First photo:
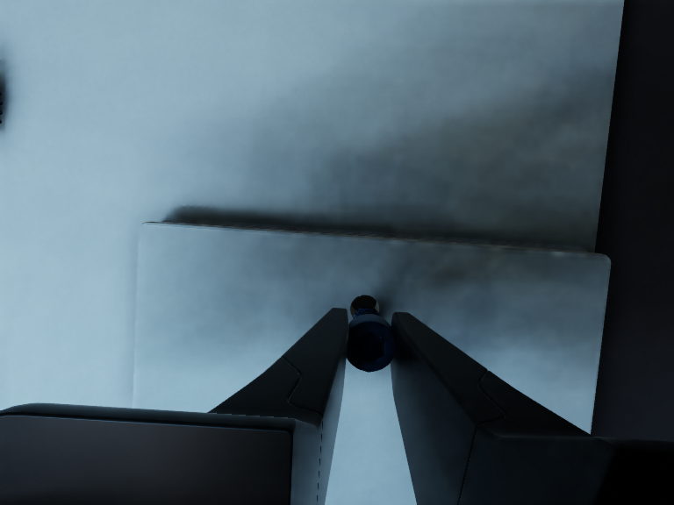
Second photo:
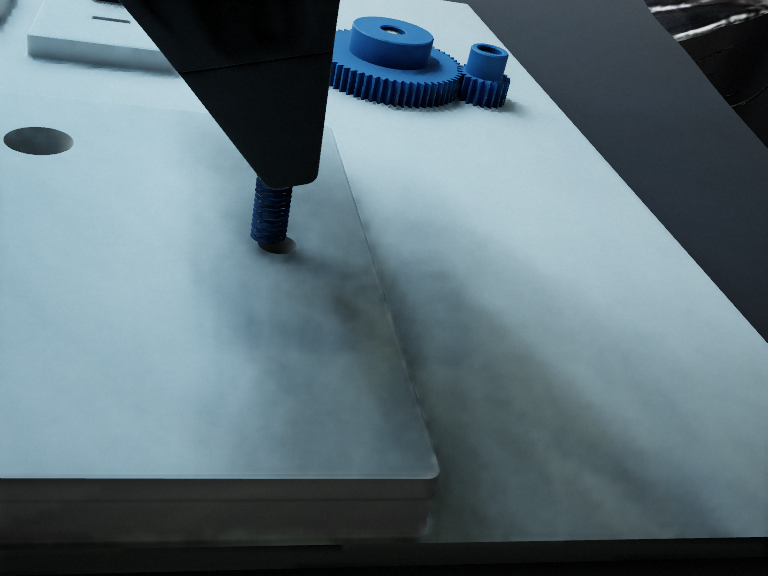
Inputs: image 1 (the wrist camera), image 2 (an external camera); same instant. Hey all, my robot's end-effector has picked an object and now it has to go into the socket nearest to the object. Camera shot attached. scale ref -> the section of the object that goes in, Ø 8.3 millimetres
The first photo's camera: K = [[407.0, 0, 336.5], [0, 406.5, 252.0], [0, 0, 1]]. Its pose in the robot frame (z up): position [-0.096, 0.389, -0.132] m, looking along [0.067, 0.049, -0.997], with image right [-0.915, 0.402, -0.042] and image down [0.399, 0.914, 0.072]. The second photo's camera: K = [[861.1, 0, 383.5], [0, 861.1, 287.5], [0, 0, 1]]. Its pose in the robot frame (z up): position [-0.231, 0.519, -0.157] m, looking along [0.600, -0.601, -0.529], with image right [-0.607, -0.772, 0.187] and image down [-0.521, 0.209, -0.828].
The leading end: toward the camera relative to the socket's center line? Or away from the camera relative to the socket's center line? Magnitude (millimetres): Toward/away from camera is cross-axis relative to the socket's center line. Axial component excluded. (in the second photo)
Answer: toward, 1 mm
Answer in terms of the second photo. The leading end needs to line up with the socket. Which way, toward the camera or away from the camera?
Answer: away
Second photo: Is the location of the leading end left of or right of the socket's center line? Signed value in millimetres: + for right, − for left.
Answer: -2
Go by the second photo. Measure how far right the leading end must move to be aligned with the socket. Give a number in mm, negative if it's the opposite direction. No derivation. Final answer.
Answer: 2
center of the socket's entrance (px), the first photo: (364, 309)
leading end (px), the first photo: (366, 318)
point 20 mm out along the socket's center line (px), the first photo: (366, 324)
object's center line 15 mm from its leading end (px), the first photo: (368, 331)
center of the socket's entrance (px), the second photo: (277, 243)
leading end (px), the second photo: (268, 235)
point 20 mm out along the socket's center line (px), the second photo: (288, 166)
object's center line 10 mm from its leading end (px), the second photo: (272, 197)
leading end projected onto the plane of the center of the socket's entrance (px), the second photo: (267, 244)
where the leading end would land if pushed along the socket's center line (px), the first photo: (366, 316)
